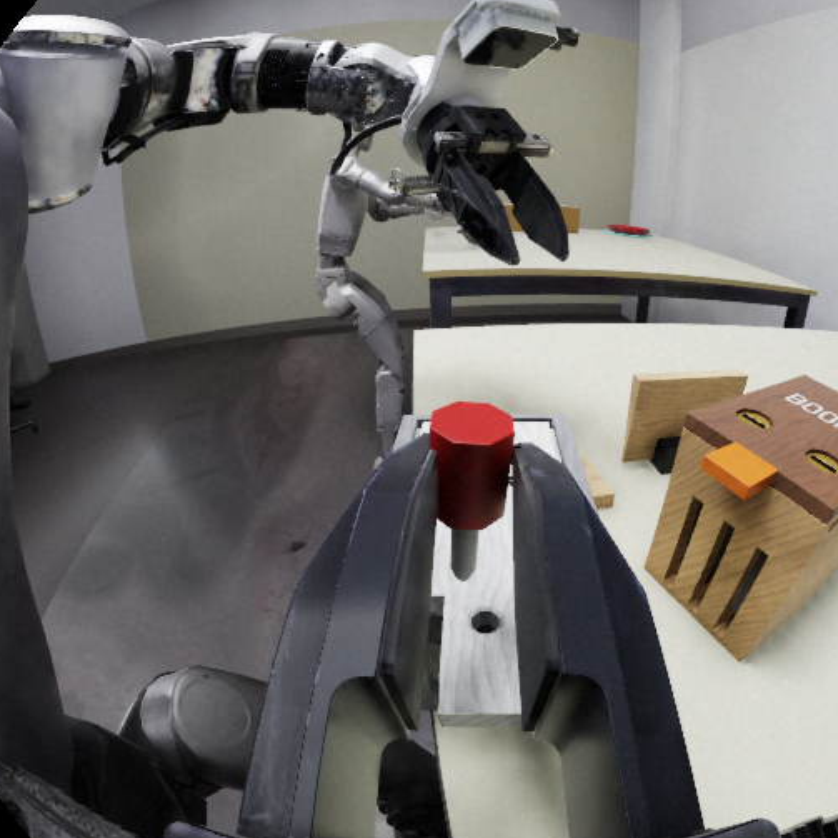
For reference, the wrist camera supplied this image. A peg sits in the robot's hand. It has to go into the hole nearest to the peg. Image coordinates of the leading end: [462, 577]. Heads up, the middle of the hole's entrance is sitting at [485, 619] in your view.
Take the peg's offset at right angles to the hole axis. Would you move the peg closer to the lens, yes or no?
Yes
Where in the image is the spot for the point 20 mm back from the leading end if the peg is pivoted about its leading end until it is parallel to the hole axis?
[457, 515]
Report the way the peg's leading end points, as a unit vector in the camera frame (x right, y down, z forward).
[-0.12, 0.86, 0.49]
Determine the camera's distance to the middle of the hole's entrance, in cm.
11.8 cm
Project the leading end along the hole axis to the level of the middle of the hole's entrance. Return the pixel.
[466, 613]
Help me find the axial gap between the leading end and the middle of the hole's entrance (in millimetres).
15.0
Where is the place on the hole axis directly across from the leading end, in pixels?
[483, 584]
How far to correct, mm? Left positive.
-4.9 mm
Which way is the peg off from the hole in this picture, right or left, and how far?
Left, 4.9 mm
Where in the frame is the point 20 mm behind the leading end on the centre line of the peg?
[466, 516]
